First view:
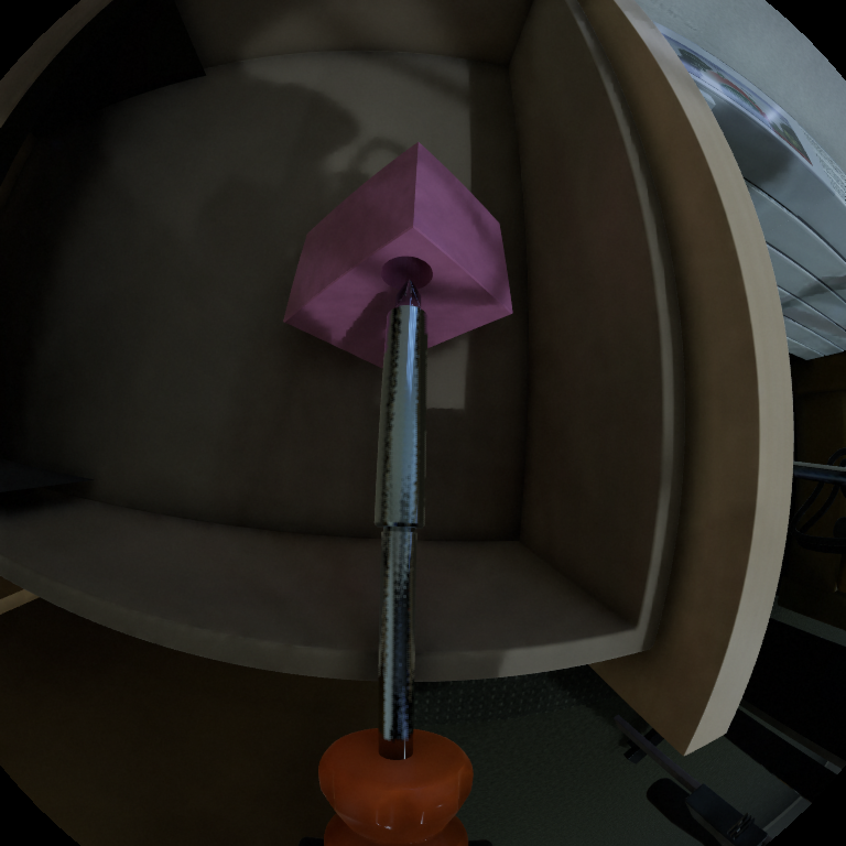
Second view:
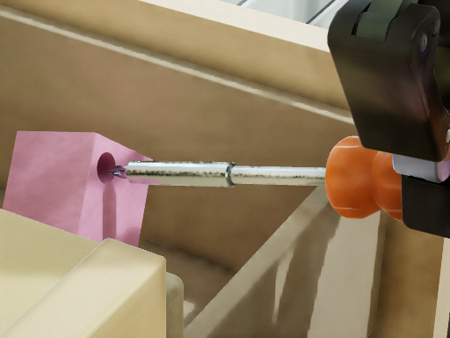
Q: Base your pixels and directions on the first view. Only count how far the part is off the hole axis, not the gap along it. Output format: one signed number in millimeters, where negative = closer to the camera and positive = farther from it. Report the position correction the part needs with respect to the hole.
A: -2
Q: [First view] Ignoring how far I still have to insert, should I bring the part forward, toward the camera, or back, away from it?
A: I should bring it forward.
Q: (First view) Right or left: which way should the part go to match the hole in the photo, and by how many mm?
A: Left, 1 mm
